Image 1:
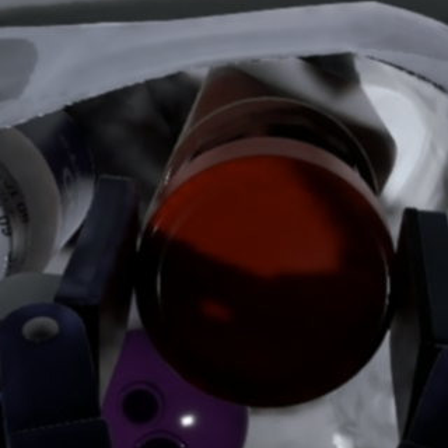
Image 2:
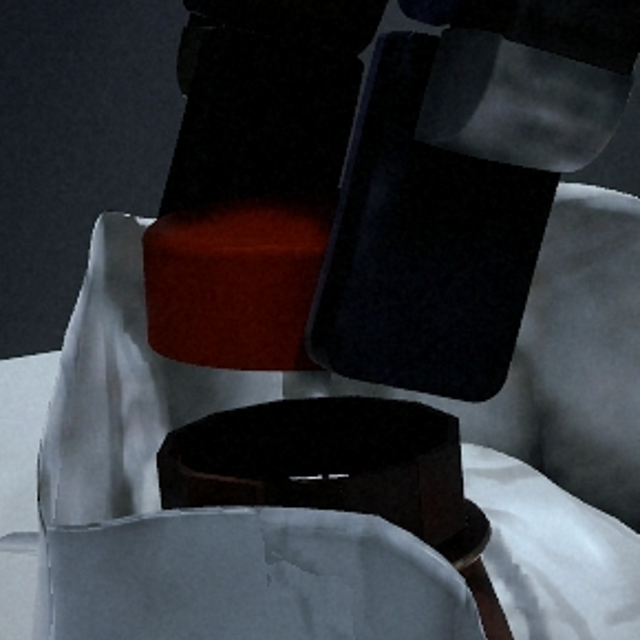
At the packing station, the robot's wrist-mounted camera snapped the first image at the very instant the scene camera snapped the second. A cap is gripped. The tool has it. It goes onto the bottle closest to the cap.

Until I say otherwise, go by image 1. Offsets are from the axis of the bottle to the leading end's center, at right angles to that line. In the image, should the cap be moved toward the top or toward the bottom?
Top
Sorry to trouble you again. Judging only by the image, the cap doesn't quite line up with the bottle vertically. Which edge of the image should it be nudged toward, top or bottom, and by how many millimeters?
Top, 4 mm
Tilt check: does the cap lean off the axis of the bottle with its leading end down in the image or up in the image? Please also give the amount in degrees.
2° up
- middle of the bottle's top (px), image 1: [269, 221]
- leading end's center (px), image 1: [266, 260]
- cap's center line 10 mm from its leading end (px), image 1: [266, 278]
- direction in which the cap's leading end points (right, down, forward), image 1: [0.01, -0.21, 0.98]
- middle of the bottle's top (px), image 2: [307, 435]
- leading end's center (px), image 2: [325, 329]
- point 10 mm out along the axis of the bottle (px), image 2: [299, 357]
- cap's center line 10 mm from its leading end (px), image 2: [321, 249]
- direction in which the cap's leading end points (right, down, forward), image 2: [0.08, 0.98, 0.18]
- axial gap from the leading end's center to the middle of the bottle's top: 13 mm
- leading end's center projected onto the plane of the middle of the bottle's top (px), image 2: [334, 429]
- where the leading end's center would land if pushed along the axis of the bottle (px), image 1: [266, 241]
